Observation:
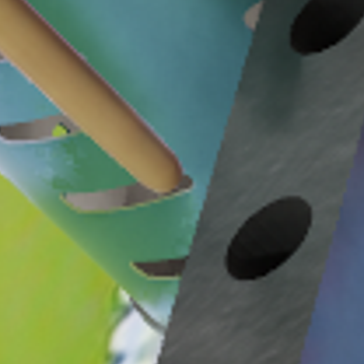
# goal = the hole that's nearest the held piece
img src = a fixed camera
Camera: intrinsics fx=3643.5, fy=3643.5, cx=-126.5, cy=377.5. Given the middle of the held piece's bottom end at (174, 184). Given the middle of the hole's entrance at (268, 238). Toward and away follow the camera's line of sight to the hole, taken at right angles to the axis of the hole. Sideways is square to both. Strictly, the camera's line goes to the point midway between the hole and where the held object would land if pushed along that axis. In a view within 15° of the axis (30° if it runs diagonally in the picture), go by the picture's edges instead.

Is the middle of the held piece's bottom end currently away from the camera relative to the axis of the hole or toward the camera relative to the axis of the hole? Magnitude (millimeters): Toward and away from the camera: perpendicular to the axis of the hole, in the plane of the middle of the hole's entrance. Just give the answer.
Away, 1.3 mm
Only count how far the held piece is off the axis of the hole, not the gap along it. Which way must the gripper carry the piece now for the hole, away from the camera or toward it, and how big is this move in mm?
Toward the camera, 1.3 mm.
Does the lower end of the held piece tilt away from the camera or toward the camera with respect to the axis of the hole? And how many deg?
Toward, 3°
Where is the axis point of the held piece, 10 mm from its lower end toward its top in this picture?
(109, 119)
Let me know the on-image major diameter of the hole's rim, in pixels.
107 px
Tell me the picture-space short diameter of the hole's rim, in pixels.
57 px
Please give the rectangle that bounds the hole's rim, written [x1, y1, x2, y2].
[225, 196, 312, 280]
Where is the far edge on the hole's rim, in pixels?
(248, 218)
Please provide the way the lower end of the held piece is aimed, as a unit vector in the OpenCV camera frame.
[0.66, 0.60, 0.44]
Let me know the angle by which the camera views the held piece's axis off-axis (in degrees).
62°
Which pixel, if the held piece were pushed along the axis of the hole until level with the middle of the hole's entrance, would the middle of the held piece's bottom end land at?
(242, 254)
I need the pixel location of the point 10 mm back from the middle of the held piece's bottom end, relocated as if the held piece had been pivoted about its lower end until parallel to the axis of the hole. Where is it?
(112, 120)
